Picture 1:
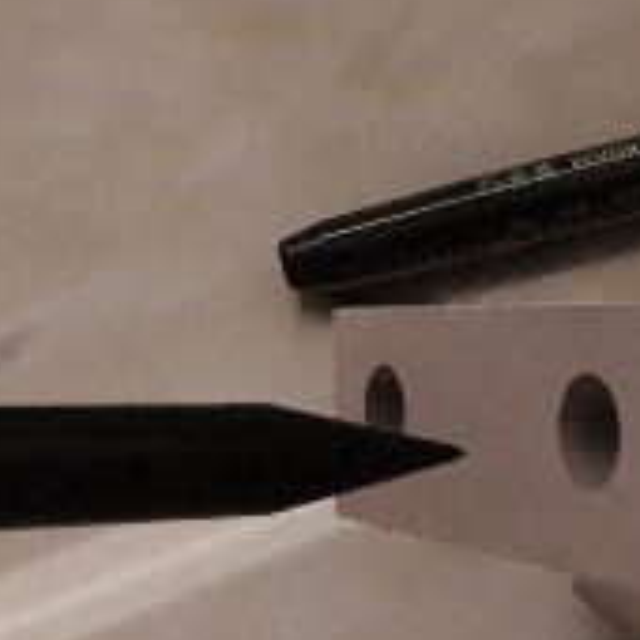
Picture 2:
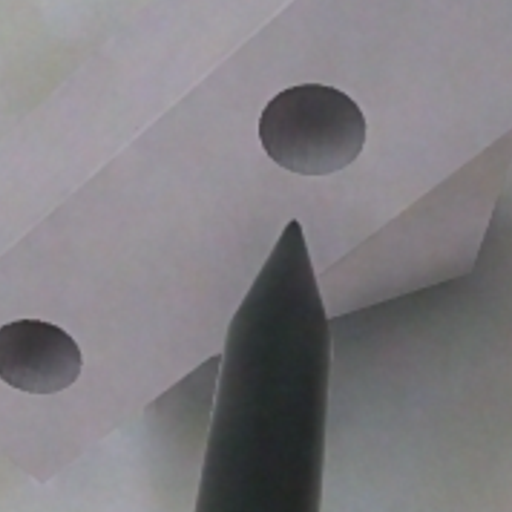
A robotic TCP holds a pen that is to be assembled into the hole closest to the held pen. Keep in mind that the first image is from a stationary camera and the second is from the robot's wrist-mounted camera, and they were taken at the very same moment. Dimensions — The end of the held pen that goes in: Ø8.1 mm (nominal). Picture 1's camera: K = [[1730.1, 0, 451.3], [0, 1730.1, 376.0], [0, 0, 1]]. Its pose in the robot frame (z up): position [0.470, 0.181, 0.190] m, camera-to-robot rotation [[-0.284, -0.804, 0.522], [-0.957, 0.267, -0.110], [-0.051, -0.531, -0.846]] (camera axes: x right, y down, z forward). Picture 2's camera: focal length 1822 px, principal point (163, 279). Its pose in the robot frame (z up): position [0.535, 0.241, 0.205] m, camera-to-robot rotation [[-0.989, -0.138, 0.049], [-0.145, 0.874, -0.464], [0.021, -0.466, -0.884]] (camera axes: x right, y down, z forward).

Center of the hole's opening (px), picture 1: (588, 432)
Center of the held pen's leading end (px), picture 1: (466, 452)
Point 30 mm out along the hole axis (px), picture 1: (212, 449)
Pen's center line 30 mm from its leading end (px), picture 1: (69, 465)
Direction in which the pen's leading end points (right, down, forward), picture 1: [0.89, -0.01, 0.46]
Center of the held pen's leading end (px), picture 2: (294, 220)
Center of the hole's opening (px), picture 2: (312, 130)
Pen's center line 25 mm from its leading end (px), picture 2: (268, 422)
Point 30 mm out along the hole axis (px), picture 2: (289, 357)
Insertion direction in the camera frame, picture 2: [0.12, -0.60, 0.79]
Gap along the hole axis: 9.1 mm
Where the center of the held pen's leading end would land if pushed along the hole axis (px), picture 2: (301, 158)
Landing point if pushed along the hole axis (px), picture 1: (570, 447)
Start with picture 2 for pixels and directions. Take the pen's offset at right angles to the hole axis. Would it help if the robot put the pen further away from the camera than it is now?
No
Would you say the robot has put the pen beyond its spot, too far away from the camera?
Yes
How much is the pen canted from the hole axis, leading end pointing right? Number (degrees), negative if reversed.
1
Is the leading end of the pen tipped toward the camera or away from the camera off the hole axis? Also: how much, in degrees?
0 degrees
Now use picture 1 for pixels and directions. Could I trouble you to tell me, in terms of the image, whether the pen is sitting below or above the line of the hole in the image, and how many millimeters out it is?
Below, 1.1 mm
